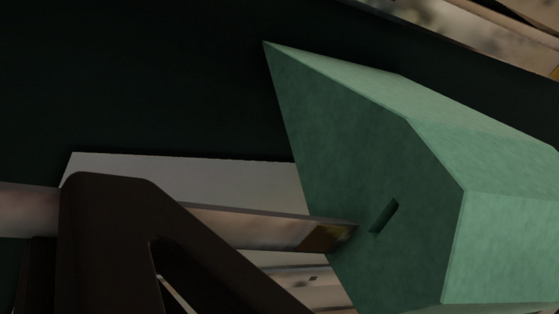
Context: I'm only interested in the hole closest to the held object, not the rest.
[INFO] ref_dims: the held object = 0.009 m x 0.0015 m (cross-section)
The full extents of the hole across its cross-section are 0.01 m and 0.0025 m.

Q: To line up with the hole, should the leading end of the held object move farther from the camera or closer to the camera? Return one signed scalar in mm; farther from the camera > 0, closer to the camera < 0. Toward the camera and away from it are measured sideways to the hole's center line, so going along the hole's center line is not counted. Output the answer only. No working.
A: -9
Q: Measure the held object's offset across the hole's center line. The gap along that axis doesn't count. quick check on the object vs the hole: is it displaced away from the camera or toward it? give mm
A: away from the camera, 9 mm
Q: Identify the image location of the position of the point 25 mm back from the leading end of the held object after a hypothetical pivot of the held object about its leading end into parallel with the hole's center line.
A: x=246, y=232
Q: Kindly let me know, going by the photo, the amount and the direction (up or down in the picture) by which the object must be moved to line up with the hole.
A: Up, 4 mm
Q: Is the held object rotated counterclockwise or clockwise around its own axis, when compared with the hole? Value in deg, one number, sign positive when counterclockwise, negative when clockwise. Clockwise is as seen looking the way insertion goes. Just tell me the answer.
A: -2
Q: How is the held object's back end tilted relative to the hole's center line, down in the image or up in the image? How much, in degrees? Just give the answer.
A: 1° up
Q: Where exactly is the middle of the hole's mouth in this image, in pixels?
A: x=383, y=219
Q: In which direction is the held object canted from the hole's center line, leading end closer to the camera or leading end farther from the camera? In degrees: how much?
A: 10° farther
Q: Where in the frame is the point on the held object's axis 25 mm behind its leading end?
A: x=261, y=230
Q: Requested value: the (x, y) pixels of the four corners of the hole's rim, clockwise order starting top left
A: x=393, y=197, x=400, y=206, x=373, y=241, x=367, y=232
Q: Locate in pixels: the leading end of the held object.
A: x=344, y=237
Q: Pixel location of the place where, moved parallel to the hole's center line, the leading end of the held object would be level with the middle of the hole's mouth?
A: x=351, y=238
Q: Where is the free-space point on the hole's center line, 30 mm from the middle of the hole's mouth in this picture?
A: x=262, y=209
